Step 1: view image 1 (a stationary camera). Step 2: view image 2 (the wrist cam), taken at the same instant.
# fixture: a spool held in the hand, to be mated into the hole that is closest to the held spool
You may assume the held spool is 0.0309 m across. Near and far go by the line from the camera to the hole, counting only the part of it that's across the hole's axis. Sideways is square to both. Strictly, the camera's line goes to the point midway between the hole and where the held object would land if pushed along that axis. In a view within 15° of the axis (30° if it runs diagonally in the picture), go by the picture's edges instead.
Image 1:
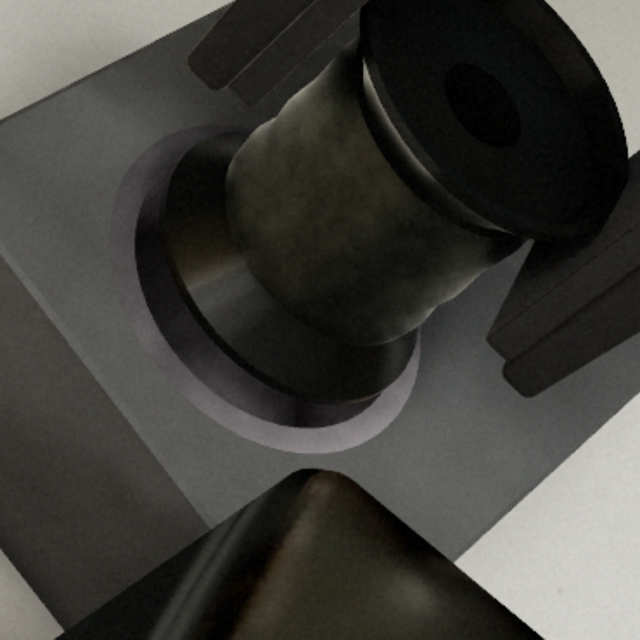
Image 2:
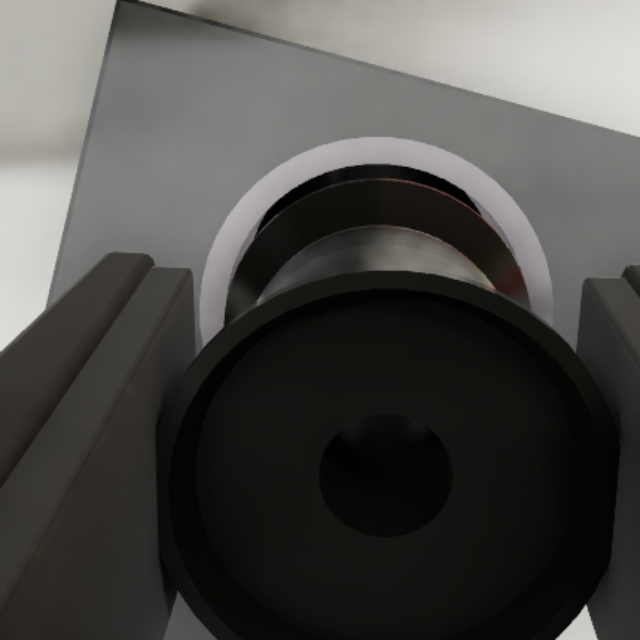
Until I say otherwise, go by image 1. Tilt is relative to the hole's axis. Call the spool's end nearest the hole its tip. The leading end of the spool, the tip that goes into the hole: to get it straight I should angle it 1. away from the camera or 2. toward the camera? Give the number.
1
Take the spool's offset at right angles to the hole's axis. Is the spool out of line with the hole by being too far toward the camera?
No
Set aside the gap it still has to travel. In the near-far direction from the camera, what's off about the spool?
It's too far from the camera.
